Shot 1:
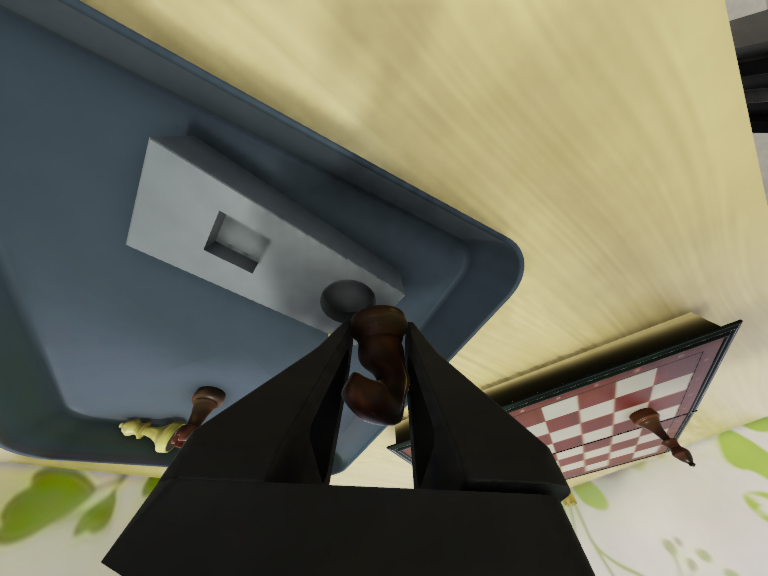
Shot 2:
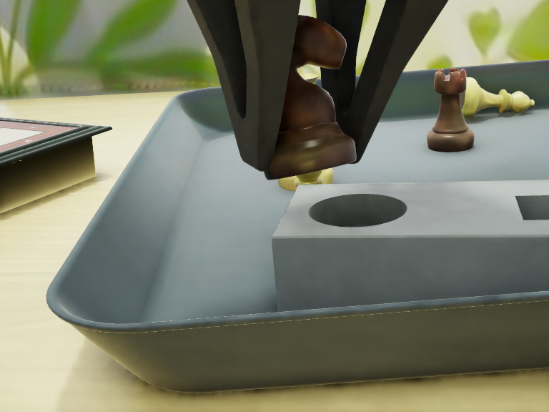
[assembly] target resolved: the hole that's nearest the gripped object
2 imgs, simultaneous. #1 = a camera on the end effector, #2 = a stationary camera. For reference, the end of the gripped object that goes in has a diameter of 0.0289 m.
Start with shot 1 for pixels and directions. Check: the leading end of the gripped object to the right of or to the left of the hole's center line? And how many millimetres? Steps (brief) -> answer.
Leading end at (378, 320), hole at (348, 302)
Gap along the axis ≈ 16.2 mm
Pushed straight in, it lands at (376, 300)
Its miss has a component of 28.1 px to the right
Scale that way ≈ 1.77 px/mm
Offset = 28.1 / 1.77 = 15.9 mm
So: right, 15.9 mm
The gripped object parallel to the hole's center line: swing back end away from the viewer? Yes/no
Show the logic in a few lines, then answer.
If it were straight, the gripped object would be seen about 42° from end-on
It's seen about 59° from end-on
Its back end leans 59 - 42 = 17° away from the viewer, so its leading end points toward the viewer
So: no
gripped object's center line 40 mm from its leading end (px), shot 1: (386, 405)
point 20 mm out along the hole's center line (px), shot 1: (346, 327)
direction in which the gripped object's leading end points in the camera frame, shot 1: [-0.10, -0.77, 0.63]
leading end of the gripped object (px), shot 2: (311, 170)
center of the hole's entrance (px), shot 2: (357, 209)
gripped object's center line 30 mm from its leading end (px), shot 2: (290, 72)
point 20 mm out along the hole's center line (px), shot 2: (354, 148)
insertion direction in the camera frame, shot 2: [0.08, 0.94, 0.32]
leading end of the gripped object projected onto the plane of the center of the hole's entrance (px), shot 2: (314, 221)
